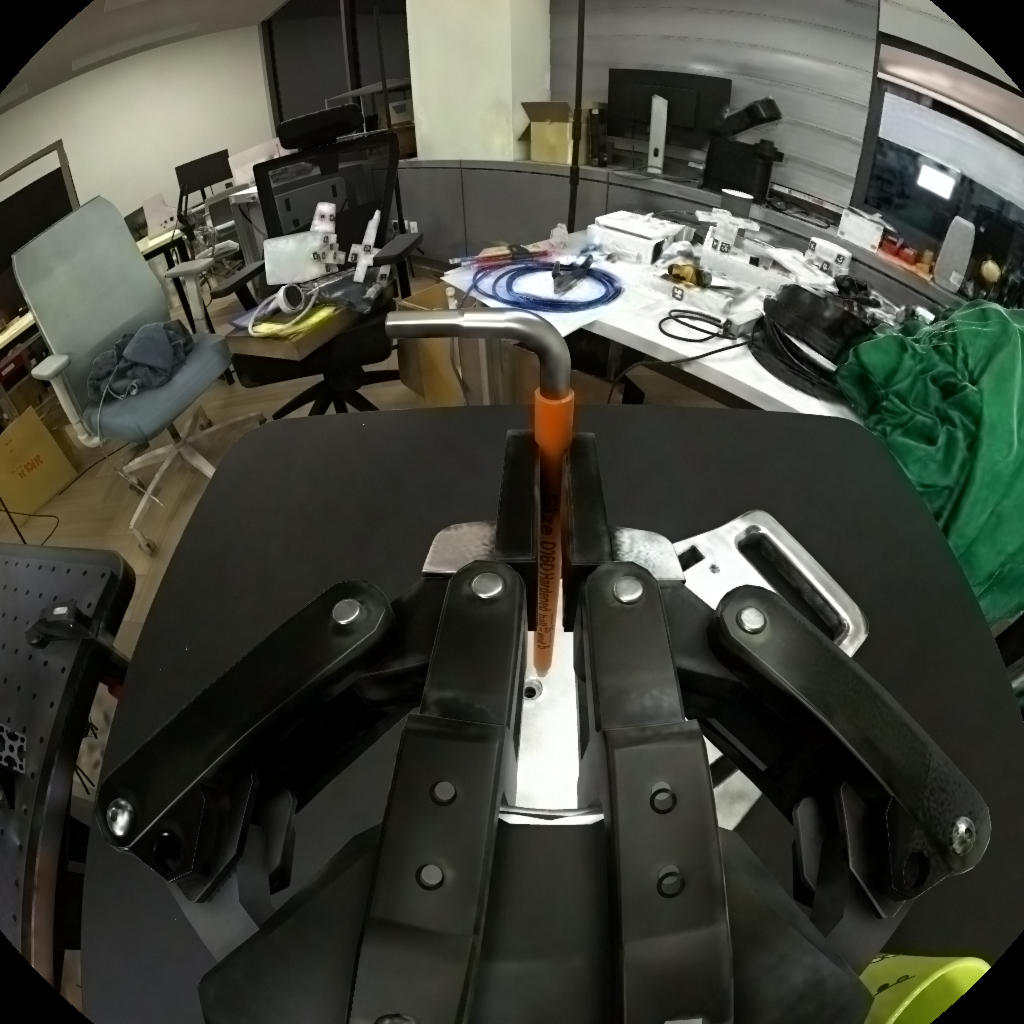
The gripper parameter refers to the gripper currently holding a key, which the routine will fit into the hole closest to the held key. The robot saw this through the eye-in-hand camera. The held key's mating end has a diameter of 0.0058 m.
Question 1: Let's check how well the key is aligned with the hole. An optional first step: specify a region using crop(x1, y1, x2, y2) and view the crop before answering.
crop(480, 630, 580, 730)
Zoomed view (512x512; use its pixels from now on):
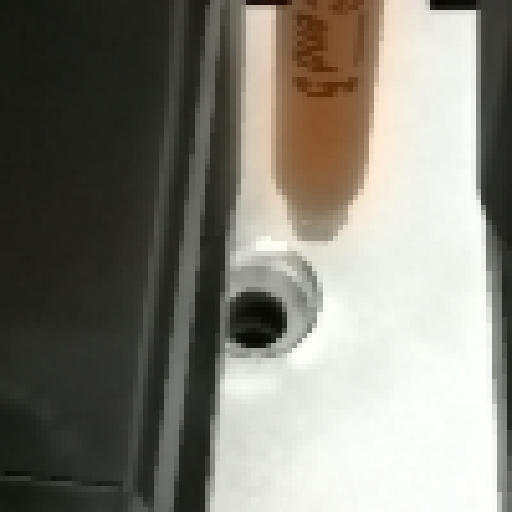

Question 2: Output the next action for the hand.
Move the key 5 mm left and 4 mm away from the camera. Then guide it straight in.
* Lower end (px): (316, 221)
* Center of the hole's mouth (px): (256, 298)
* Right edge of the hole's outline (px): (315, 302)
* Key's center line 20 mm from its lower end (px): (321, 129)
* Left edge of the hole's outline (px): (196, 294)
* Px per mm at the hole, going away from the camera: 9.3
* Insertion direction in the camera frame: [0.02, 0.66, 0.75]
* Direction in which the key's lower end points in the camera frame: [0.04, 0.66, 0.75]
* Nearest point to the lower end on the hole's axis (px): (262, 170)
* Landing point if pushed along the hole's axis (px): (303, 343)
